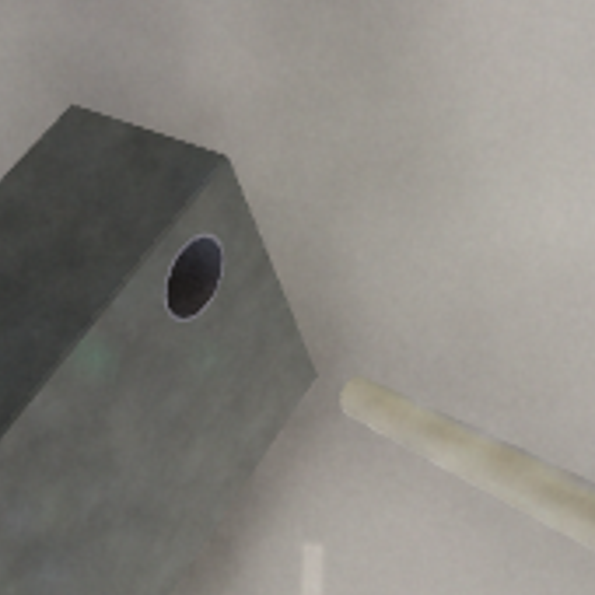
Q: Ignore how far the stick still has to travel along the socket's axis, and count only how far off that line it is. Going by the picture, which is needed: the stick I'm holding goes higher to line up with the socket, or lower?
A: higher

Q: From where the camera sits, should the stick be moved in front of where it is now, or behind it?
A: behind

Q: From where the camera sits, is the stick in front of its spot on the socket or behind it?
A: in front

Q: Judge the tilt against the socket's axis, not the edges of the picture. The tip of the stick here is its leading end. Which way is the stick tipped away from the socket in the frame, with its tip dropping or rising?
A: rising

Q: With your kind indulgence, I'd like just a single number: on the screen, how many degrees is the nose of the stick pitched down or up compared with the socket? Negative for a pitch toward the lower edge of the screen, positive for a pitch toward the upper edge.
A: +2°

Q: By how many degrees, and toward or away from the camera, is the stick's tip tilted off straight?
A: 7 degrees, away from the camera.

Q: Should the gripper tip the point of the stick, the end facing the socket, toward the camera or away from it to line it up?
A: Toward the camera

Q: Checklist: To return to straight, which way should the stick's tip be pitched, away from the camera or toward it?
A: The tip should be pitched 7° toward the camera.
